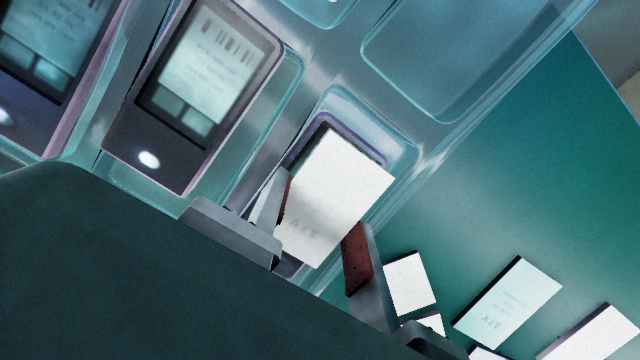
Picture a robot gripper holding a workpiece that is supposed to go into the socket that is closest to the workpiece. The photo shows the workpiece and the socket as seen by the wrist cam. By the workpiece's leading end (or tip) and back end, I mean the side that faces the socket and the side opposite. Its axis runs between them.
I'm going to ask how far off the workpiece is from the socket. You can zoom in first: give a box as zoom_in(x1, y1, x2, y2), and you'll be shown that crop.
zoom_in(220, 90, 470, 340)
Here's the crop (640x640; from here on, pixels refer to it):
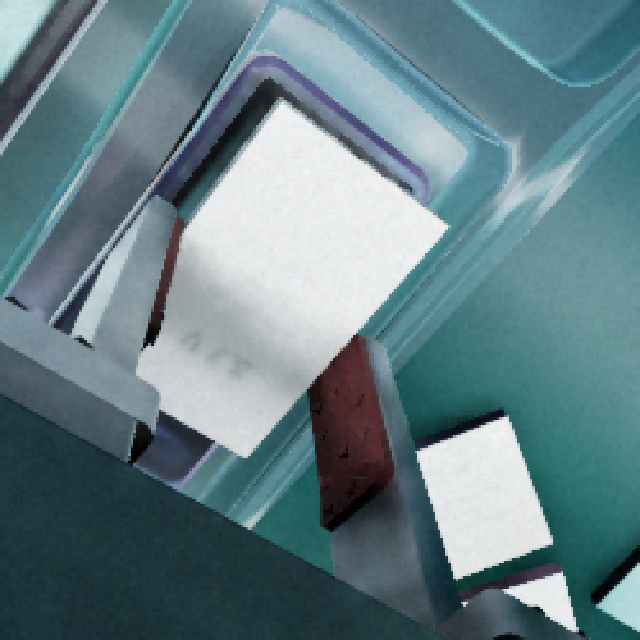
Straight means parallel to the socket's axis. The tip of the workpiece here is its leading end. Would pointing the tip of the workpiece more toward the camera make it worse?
Yes
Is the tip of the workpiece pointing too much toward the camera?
Yes
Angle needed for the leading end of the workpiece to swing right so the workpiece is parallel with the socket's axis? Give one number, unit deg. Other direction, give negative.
0
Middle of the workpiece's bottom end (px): (260, 287)
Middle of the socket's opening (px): (250, 250)
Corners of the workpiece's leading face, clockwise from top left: (279, 96), (443, 218), (245, 446), (85, 353)
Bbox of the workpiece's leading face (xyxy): [85, 96, 443, 446]
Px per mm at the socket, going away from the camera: 4.0
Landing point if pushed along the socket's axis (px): (255, 251)
